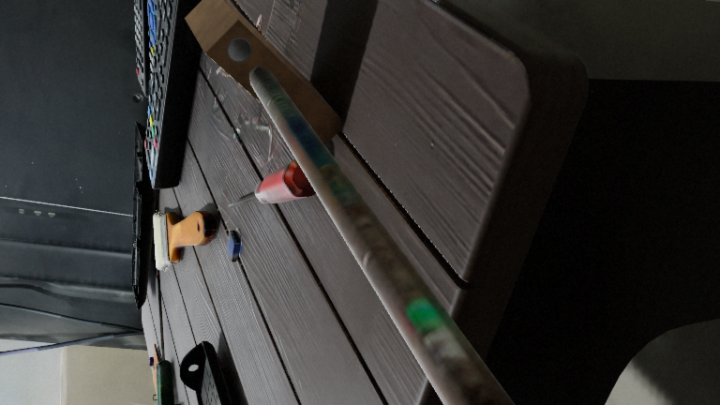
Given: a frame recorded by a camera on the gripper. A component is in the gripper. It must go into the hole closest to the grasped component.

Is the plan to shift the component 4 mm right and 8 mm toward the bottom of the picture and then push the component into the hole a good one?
Not yet. Tilt the component's tail end 4° right and 7° toward the bottom of the picture, pivoting on its leading end. Then make that move, and push it straight in.
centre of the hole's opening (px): [239, 50]
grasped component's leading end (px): [254, 69]
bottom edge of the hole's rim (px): [240, 61]
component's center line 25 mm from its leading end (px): [274, 98]
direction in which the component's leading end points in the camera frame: [-0.30, -0.42, 0.86]
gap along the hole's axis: 35 mm
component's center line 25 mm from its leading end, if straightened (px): [284, 110]
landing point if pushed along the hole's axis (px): [223, 24]
